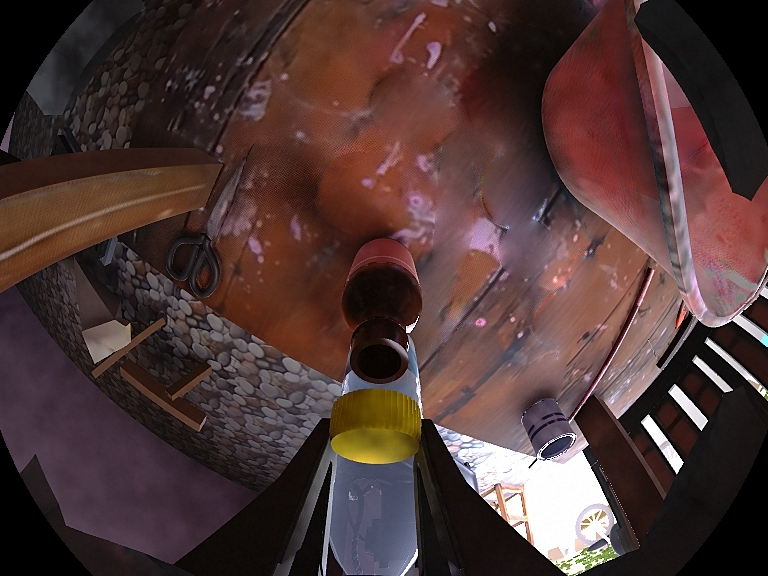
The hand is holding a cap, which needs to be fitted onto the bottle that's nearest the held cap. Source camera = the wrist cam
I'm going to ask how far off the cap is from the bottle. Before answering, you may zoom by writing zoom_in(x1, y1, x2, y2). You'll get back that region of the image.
zoom_in(280, 280, 480, 480)
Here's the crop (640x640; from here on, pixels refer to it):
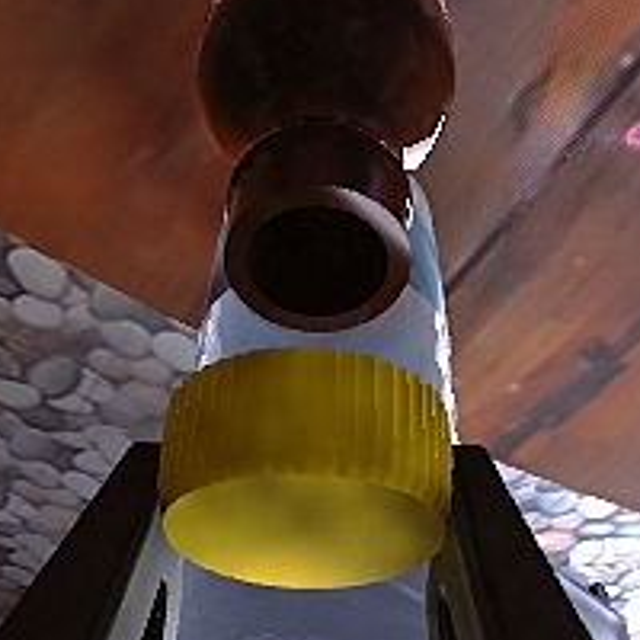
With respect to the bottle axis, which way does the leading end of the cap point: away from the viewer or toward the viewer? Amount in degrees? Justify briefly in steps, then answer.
Leading end at (307, 427)
10 mm back along its center line: (305, 505)
If it were straight, that would be at (304, 497)
The difference has a component of 9.6 px away from the viewer
At about 5.54 px/mm, that's 9.6 / 5.54 = 1.7 mm
Its back end leans asin(1.7 / 10) = 10° that way, so its leading end points toward the viewer
=> toward, 10°
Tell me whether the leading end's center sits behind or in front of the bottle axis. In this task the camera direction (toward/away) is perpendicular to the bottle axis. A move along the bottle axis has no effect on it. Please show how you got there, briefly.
Leading end at (307, 427), bottle at (317, 263)
Gap along the axis ≈ 27.5 mm
Pushed straight on, it lands at (315, 275)
Its miss has a component of 12.0 px away from the viewer
Scale that way ≈ 5.77 px/mm
Offset = 12.0 / 5.77 = 2.1 mm
=> behind
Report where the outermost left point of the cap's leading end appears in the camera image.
(167, 418)
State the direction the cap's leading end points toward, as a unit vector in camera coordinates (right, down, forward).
[0.01, -0.54, 0.84]
